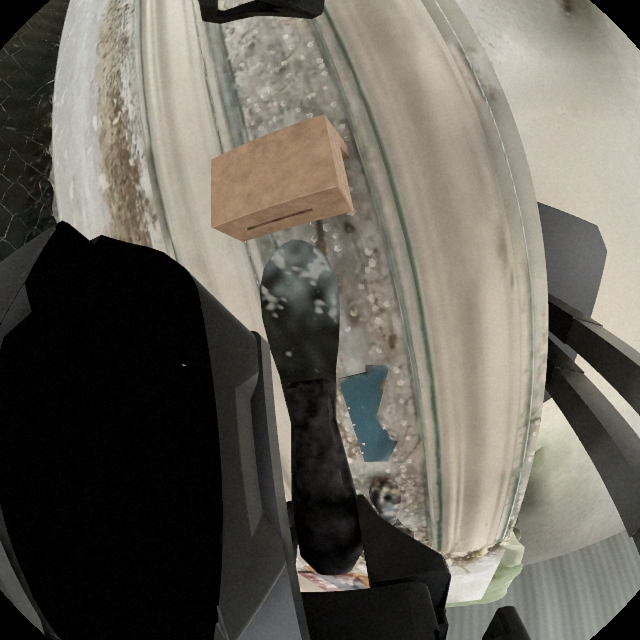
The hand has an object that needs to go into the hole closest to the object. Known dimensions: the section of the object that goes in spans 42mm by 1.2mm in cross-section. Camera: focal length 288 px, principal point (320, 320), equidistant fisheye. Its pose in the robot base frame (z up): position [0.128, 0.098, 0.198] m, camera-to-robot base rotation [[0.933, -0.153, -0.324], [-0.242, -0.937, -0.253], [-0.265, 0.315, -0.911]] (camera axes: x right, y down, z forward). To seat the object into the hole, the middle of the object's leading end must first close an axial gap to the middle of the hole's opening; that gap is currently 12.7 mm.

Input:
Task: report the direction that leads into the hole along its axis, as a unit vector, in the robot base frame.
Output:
[0.00, 0.94, -0.34]
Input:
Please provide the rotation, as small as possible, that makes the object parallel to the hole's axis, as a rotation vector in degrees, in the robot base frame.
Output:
[13, -1, -4]
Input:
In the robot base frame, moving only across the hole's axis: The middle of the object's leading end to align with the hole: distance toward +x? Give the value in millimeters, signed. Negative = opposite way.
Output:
-6.0
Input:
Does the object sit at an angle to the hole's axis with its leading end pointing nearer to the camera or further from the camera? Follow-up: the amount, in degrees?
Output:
13 degrees further
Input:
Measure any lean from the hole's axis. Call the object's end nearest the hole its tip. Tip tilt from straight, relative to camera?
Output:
13° away from the camera.
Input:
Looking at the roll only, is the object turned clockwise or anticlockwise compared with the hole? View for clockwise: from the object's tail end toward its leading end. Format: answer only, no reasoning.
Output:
clockwise
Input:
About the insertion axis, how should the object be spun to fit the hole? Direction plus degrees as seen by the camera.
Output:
CCW 14°
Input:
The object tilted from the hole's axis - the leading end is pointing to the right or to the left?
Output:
right
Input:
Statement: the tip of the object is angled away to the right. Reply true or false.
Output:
true
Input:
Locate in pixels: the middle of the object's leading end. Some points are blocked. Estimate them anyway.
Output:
(293, 239)
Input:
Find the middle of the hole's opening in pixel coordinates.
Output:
(277, 219)
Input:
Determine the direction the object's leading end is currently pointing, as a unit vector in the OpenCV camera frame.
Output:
[-0.12, -0.95, 0.30]
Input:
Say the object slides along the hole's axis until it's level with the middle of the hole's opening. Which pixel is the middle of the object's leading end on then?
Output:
(290, 220)
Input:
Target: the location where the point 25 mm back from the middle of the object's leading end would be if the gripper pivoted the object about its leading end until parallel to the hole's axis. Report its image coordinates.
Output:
(298, 281)
